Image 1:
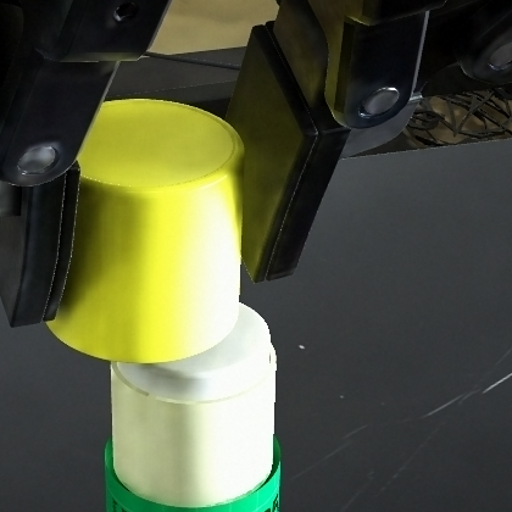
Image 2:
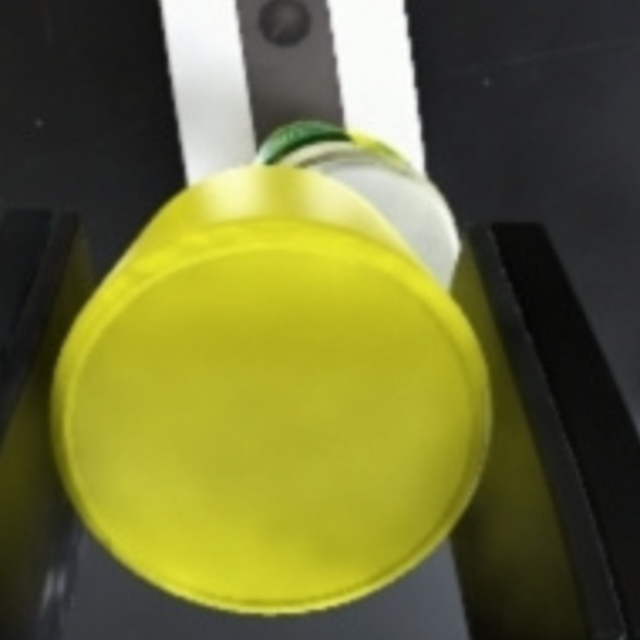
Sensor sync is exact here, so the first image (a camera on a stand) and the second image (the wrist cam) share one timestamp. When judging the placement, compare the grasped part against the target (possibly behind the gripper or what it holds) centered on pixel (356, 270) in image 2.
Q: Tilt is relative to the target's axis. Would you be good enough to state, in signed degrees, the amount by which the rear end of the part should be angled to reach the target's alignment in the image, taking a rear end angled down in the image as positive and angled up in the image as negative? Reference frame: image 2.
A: -2°
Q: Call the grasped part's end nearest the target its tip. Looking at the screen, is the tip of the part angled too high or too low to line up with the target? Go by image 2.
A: Too high
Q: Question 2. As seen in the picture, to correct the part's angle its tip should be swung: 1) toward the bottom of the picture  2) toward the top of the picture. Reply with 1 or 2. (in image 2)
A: 1
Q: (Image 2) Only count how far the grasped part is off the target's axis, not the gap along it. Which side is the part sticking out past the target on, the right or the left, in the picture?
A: left
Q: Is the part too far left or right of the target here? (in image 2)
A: left
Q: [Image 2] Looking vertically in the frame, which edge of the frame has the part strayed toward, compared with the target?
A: The bottom edge
